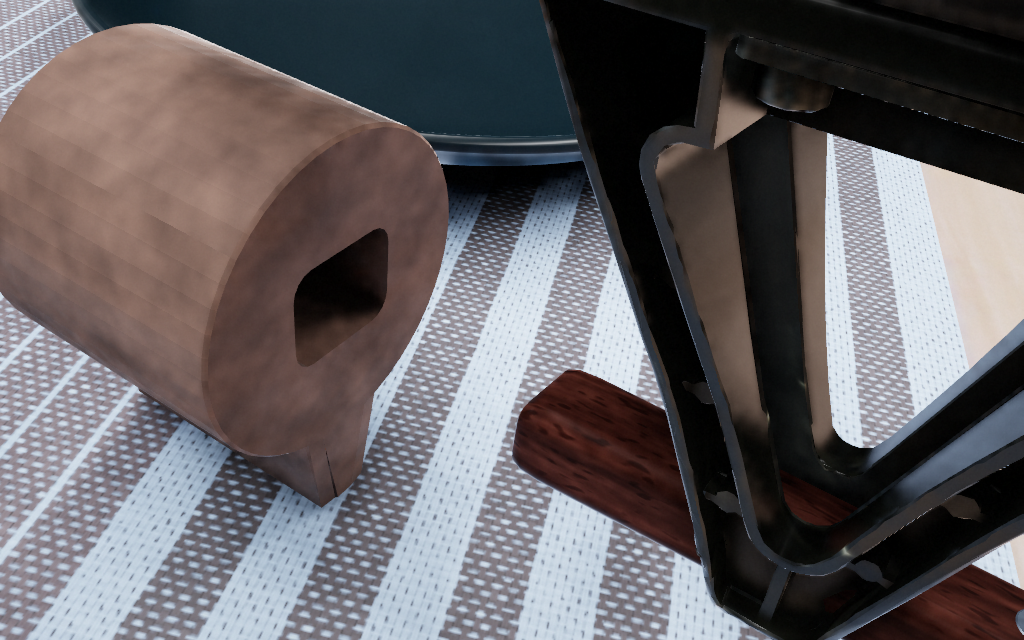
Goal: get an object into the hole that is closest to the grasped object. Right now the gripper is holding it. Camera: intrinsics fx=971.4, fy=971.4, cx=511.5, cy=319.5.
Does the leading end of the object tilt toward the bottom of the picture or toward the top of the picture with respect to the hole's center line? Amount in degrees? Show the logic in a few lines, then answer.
Leading end at (537, 412)
50 mm back along its center line: (907, 603)
If it were straight, that would be at (904, 607)
The difference has a component of 5.0 px toward the top of the picture
At about 8.8 px/mm, that's 5.0 / 8.8 = 0.6 mm
Its tail end leans asin(0.6 / 50) = 1° that way, so its leading end points toward the bottom of the picture
=> Down, 1°
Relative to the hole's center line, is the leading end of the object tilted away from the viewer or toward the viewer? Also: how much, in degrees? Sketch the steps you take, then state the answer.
If it were straight, the object would be seen about 72° from end-on
It's seen about 70° from end-on
Its tail end leans 72 - 70 = 2° toward the viewer, so its leading end points away from the viewer
=> Away, 2°
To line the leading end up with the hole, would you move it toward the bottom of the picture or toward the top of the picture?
Up
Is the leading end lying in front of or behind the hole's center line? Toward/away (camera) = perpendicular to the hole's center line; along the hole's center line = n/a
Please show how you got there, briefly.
Leading end at (537, 412), hole at (343, 297)
Gap along the axis ≈ 33.3 mm
Pushed straight in, it lands at (347, 310)
Its miss has a component of 9.4 px away from the viewer
Scale that way ≈ 3.59 px/mm
Offset = 9.4 / 3.59 = 2.6 mm
=> Behind
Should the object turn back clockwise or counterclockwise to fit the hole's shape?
counterclockwise
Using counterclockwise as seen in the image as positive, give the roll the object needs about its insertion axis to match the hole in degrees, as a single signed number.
7
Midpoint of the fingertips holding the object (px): (787, 578)
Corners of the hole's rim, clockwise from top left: (292, 282), (389, 219), (386, 309), (296, 376)
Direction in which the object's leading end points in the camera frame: [-0.83, -0.40, 0.40]
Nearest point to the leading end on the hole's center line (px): (537, 399)
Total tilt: 2°
